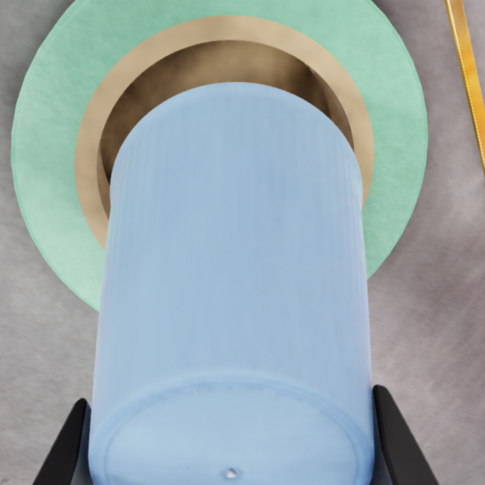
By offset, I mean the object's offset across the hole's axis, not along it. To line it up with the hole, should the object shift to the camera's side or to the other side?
the camera's side
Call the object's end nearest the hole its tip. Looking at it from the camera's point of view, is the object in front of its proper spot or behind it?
behind
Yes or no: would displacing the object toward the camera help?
Yes
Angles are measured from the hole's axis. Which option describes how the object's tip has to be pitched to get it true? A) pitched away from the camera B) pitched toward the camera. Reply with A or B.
A
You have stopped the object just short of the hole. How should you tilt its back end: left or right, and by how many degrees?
Right, 10°
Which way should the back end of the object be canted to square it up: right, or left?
It should be canted right.
